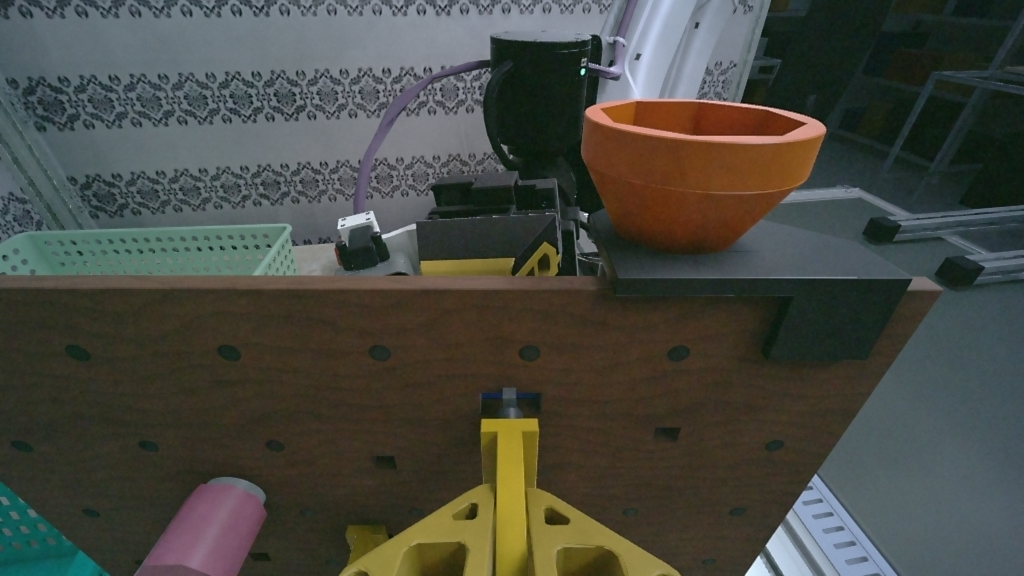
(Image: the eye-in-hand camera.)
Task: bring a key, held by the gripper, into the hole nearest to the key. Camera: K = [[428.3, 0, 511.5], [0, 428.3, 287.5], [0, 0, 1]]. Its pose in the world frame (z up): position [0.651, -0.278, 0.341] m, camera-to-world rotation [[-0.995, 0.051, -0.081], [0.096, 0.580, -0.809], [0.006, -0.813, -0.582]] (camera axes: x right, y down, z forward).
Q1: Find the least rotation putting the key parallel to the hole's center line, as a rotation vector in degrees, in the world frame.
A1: [-3, 0, -1]
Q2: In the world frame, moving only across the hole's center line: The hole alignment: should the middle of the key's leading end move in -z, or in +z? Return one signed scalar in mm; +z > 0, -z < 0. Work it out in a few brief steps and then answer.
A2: Move right ≈ 0.5 mm, along [-1.00, 0.09, 0.00]
Move away from the camera ≈ -0.1 mm, along [0.00, 0.02, -1.00]
z: 0.5 × 0.0 + -0.1 × -1.0 = 0.1 mm
Answer: 0.1
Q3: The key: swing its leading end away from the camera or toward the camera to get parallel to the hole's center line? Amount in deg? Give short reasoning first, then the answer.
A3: If it were straight, the key would be seen about 50° from end-on
It's seen about 47° from end-on
Its back end leans 50 - 47 = 3° toward the camera, so its leading end points away from the camera
Answer: Toward, 3 deg
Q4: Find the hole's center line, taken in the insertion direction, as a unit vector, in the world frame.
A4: [-0.09, -1.00, -0.02]
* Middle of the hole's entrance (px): [510, 403]
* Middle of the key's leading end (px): [508, 406]
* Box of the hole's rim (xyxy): [479, 393, 541, 413]
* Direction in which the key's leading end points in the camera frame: [-0.02, -0.52, 0.85]
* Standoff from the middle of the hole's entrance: 1.1 mm
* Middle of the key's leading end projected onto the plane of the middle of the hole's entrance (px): [508, 403]
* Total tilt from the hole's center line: 3 deg
